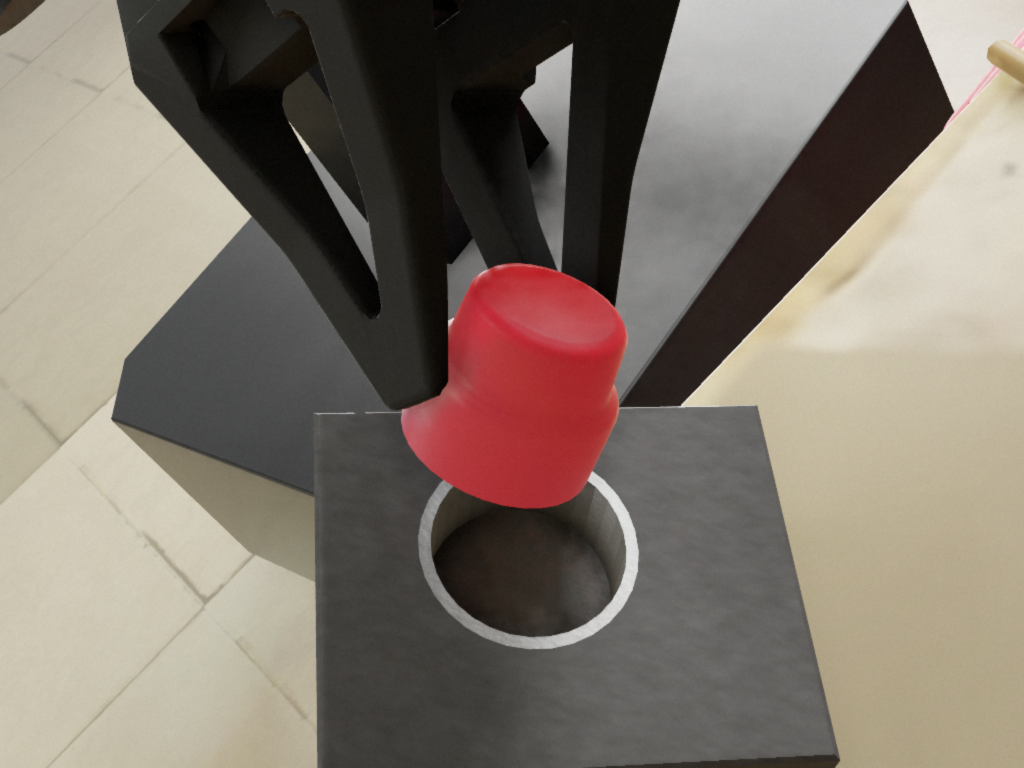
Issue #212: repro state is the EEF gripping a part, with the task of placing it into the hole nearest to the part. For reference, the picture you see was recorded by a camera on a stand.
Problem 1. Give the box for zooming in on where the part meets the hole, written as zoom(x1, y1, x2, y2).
zoom(350, 240, 860, 750)
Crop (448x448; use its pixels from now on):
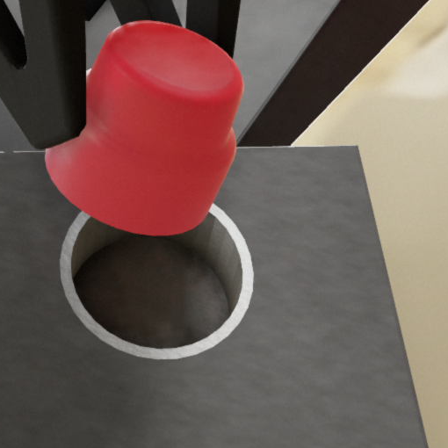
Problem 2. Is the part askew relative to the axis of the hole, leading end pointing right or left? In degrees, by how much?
Left, 11°
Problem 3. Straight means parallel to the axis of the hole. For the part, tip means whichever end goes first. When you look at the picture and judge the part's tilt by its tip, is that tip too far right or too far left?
The tip is too far left.
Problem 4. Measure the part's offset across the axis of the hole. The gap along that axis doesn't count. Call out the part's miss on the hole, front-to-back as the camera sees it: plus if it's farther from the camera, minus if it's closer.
+8.0 mm
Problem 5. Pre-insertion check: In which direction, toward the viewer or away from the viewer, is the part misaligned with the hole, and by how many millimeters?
Away from the viewer, 8.0 mm
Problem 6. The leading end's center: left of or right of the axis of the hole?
Left
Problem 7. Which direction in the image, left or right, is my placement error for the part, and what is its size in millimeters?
Left, 9.0 mm
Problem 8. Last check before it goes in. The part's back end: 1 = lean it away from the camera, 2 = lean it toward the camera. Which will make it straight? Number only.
2
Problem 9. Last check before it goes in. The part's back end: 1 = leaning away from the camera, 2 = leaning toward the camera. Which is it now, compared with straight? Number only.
1
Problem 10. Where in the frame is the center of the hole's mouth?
(157, 267)
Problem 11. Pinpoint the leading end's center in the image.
(127, 178)
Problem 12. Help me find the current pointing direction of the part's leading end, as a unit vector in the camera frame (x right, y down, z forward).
[-0.32, 0.77, 0.55]
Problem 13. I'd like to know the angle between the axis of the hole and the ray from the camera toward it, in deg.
30°
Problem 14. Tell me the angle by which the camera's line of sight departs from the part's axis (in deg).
54°
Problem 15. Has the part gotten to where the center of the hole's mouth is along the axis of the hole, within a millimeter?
No
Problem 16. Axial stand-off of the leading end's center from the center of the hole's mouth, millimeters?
17.6 mm
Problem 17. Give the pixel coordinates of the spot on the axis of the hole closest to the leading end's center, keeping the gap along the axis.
(167, 221)
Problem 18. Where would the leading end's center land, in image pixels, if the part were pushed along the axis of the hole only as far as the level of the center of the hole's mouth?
(120, 226)
